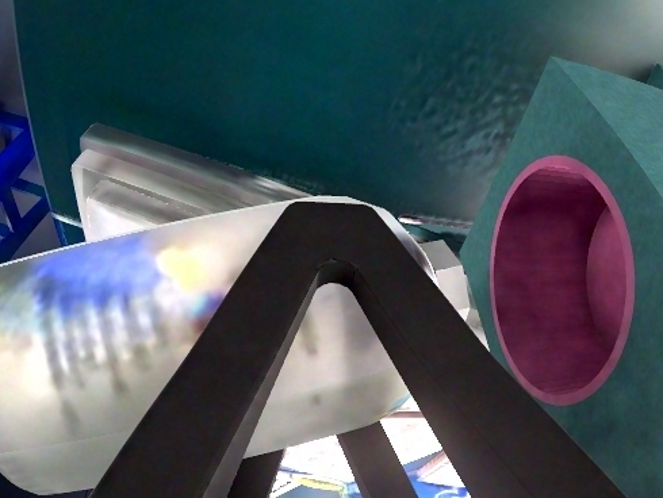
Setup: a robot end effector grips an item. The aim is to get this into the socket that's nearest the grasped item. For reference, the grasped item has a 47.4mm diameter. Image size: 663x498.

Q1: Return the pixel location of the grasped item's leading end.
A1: (443, 287)
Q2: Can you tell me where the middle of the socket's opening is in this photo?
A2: (546, 280)
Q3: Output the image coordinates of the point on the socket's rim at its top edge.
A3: (539, 168)
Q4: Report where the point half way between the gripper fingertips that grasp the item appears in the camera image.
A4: (318, 288)
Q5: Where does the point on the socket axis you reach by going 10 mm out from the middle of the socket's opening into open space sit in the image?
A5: (510, 281)
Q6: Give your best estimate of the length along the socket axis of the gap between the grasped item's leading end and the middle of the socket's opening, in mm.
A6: 24.1 mm
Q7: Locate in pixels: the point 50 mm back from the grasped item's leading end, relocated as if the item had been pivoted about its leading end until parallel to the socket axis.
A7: (210, 295)
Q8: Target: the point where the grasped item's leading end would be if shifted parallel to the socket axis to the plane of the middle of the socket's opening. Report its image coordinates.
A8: (534, 285)
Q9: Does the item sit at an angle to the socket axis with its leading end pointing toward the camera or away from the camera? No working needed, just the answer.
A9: away
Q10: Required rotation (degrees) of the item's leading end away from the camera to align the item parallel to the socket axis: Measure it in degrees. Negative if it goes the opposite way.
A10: -5
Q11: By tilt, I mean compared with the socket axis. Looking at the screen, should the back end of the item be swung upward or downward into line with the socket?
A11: upward
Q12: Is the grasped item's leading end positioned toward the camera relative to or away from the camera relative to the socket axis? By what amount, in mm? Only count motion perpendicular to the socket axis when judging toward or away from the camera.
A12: away, 5.3 mm
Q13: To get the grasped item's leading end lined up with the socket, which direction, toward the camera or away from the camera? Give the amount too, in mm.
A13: toward, 5.3 mm
